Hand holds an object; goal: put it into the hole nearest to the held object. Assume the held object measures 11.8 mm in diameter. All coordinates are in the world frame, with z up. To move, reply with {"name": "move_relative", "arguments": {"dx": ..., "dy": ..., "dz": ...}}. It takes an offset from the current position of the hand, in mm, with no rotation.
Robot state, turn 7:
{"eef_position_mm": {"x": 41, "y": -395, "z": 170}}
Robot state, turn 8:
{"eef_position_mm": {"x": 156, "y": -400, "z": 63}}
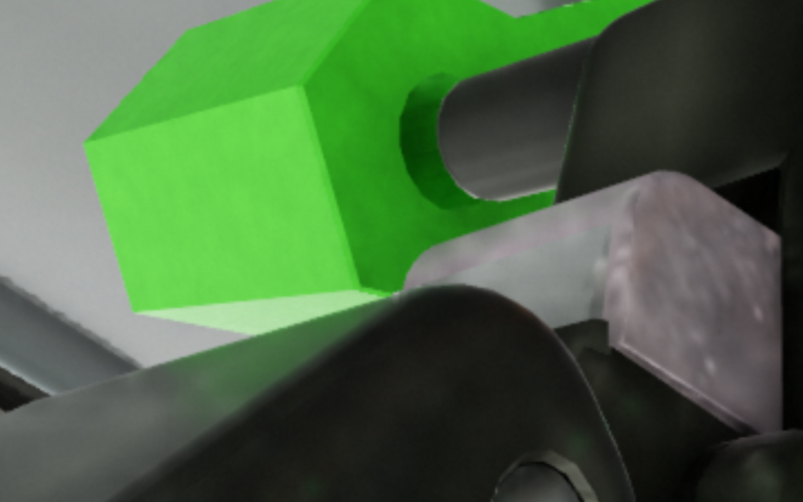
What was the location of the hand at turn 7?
{"x": 41, "y": -395, "z": 170}
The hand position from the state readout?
{"x": 156, "y": -400, "z": 63}
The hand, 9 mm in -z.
{"name": "move_relative", "arguments": {"dx": 0, "dy": 0, "dz": -9}}
